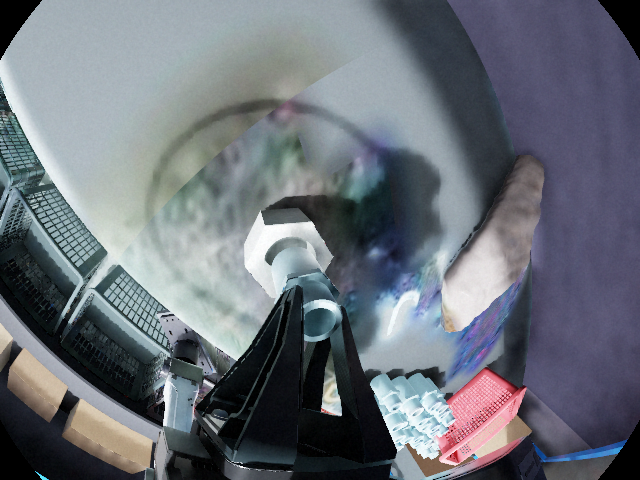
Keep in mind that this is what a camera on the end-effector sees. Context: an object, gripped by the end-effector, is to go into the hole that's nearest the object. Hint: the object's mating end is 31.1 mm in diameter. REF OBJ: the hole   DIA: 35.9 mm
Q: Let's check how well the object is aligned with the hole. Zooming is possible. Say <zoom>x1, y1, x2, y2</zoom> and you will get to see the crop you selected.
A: <zoom>210, 210, 350, 350</zoom>
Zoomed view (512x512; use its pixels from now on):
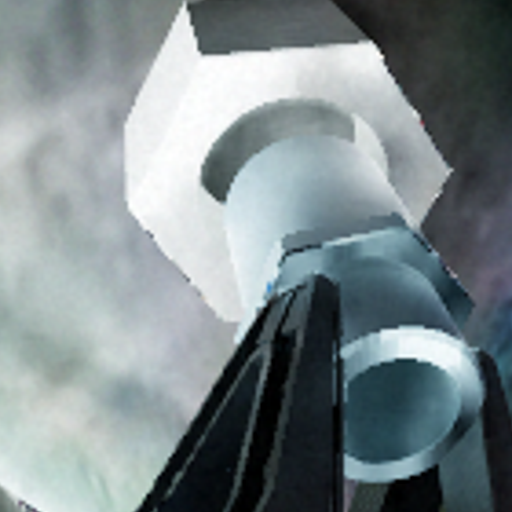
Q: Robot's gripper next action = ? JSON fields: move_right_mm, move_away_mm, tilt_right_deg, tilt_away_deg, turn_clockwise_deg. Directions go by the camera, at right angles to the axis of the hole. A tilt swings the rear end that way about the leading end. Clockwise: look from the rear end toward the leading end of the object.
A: {"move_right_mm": -0.6, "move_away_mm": -4.7, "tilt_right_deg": 1, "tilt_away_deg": 0, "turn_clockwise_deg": 0}
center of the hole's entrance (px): (294, 190)
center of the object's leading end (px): (308, 212)
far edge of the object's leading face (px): (337, 277)
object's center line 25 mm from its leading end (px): (336, 278)
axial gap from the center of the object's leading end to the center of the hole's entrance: 1 mm
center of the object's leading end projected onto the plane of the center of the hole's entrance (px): (306, 209)
